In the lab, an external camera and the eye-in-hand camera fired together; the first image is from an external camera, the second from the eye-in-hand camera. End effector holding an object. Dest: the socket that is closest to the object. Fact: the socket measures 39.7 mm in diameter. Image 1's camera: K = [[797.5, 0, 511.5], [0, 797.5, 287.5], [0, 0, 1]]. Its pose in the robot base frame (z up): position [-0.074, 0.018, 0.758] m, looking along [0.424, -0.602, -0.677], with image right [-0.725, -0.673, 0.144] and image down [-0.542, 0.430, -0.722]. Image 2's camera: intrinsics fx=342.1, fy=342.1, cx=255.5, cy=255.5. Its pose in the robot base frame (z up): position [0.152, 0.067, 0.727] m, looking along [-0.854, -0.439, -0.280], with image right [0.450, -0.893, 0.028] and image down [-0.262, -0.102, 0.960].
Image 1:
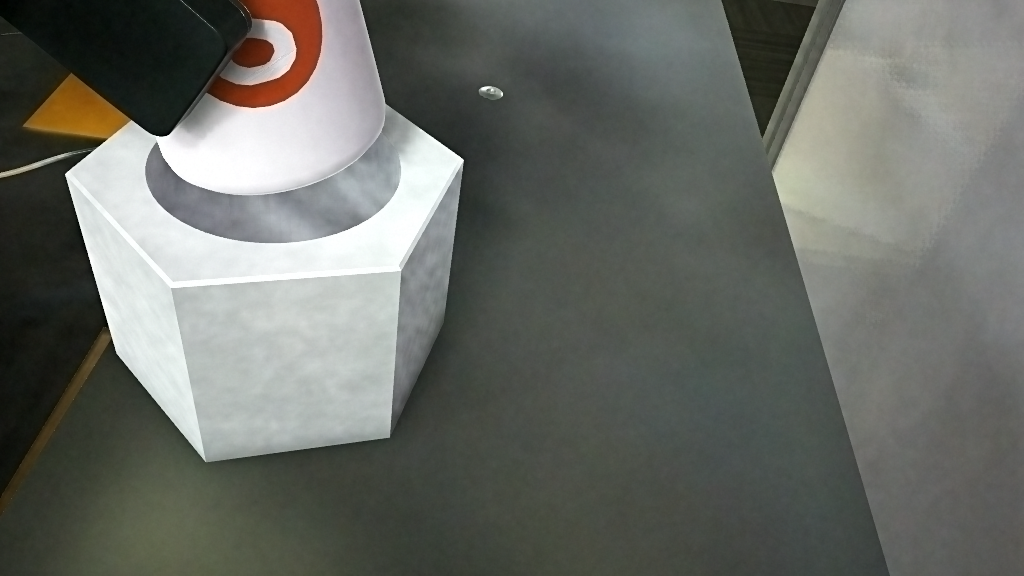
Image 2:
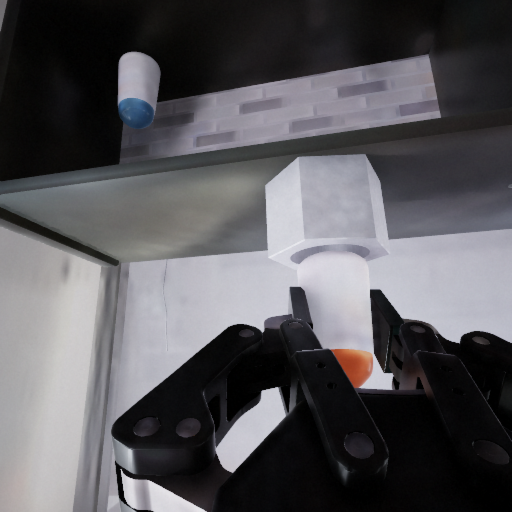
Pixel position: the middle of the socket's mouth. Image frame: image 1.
(278, 163)
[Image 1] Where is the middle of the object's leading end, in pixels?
(280, 138)
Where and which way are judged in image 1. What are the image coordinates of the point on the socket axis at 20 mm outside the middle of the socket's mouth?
(270, 50)
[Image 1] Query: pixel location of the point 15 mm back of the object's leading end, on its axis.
(254, 51)
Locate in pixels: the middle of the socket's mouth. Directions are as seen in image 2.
(329, 256)
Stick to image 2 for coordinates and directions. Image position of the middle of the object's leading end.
(331, 264)
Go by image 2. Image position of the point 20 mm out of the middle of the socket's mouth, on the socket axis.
(332, 295)
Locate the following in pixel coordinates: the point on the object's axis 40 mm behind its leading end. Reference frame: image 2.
(338, 343)
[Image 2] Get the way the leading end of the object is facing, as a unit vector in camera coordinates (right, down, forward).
[0.03, -0.89, 0.46]
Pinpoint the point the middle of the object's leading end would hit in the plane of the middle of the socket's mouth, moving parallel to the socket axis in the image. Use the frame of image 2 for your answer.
(330, 256)
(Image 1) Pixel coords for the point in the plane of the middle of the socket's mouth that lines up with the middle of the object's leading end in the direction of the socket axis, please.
(281, 161)
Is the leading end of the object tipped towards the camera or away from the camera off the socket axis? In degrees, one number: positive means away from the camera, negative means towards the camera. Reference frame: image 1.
-2.9
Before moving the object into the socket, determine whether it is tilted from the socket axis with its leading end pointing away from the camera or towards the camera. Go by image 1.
Towards
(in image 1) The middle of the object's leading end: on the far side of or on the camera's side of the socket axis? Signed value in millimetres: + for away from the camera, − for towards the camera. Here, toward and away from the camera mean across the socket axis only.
0.6
